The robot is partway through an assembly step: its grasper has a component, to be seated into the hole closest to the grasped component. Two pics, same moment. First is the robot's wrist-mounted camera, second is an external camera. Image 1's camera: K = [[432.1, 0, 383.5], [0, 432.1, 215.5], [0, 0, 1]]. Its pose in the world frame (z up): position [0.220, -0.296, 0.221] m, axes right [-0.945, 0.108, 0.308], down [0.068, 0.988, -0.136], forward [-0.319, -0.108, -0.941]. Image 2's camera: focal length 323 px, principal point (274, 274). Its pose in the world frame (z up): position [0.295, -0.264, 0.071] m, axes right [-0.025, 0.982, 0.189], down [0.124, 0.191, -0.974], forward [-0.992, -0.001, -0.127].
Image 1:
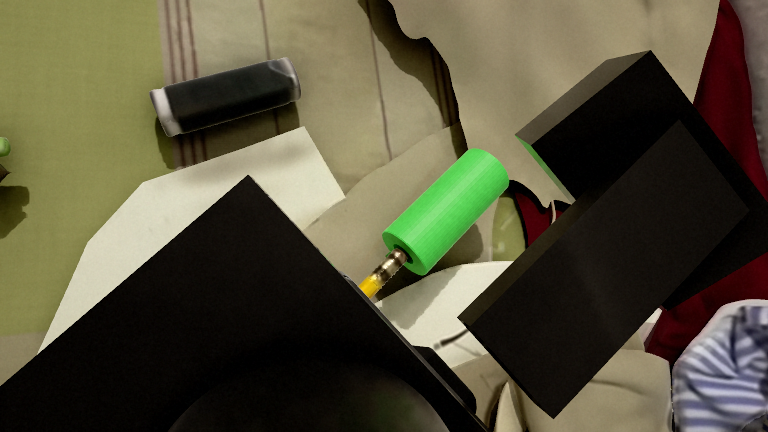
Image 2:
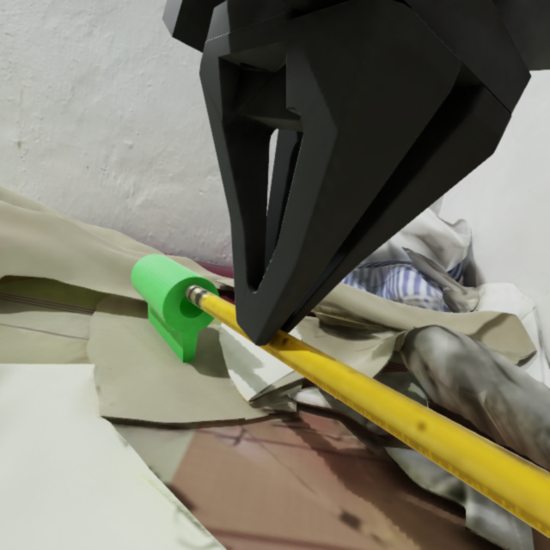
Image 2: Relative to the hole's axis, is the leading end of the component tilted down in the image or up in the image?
Down
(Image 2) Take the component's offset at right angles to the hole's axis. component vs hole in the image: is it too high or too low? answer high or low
high
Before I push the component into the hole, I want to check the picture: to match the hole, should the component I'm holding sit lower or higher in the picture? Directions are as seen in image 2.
lower
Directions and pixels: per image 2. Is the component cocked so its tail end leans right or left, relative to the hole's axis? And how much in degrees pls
1° right
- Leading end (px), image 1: (401, 254)
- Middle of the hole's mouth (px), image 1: (403, 254)
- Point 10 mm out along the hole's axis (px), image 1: (388, 268)
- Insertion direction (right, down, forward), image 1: [0.69, -0.65, 0.32]
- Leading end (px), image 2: (193, 293)
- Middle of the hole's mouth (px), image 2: (192, 305)
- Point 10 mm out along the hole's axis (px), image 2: (201, 312)
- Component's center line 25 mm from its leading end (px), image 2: (217, 307)
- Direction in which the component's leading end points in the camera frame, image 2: [-0.59, -0.18, 0.79]
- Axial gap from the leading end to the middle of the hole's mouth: 2.7 mm
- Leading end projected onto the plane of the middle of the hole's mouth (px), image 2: (191, 291)
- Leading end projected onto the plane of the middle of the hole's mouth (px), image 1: (405, 249)
